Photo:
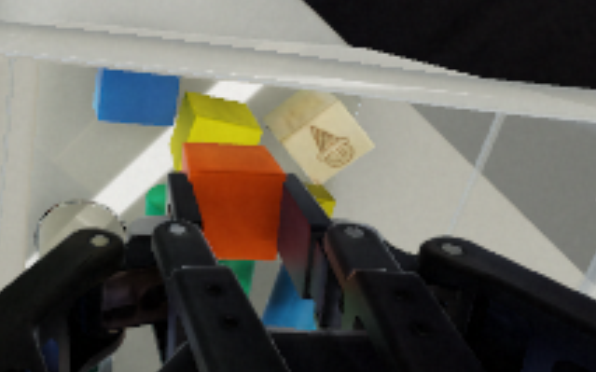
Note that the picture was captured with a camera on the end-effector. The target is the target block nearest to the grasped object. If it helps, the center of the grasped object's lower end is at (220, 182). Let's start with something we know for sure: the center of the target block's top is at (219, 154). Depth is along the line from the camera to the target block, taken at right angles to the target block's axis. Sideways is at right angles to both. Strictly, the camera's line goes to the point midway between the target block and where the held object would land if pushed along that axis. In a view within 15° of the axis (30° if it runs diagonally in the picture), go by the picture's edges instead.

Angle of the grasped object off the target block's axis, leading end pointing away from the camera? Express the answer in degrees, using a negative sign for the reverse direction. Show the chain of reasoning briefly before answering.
Leading end at (220, 182)
20 mm back along its center line: (231, 206)
If it were straight, that would be at (233, 212)
The difference has a component of 6.7 px closer to the camera
At about 2.65 px/mm, that's 6.7 / 2.65 = 2.5 mm
Its back end leans asin(2.5 / 20) = 7° that way, so its leading end points farther from the camera
Final answer: 7
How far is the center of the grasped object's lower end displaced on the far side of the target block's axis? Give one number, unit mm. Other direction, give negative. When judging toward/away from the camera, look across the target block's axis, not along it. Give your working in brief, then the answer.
Leading end at (220, 182), target block at (219, 154)
Gap along the axis ≈ 40.0 mm
Pushed straight on, it lands at (199, 136)
Its miss has a component of 24.1 px closer to the camera
Scale that way ≈ 2.08 px/mm
Offset = 24.1 / 2.08 = 11.6 mm
Final answer: -11.6
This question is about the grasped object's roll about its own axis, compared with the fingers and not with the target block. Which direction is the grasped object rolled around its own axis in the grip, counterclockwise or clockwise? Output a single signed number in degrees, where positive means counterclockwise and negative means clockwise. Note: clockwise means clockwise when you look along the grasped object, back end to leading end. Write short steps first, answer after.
Across its leading end, its midline runs from (179, 180) to (261, 183)
Square in the fingers, that would run from (179, 181) to (261, 183)
So it's rolled about 1° clockwise
Final answer: -1
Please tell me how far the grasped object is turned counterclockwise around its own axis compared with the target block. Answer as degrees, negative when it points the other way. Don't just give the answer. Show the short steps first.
Across its leading end, its midline runs from (179, 180) to (261, 183)
Matched to the target block, that would run from (180, 173) to (259, 191)
So it's rolled about 12° counterclockwise
Final answer: 12
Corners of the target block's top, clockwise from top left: (195, 115), (265, 130), (242, 190), (175, 176)
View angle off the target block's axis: 29°
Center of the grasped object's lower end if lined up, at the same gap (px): (243, 202)
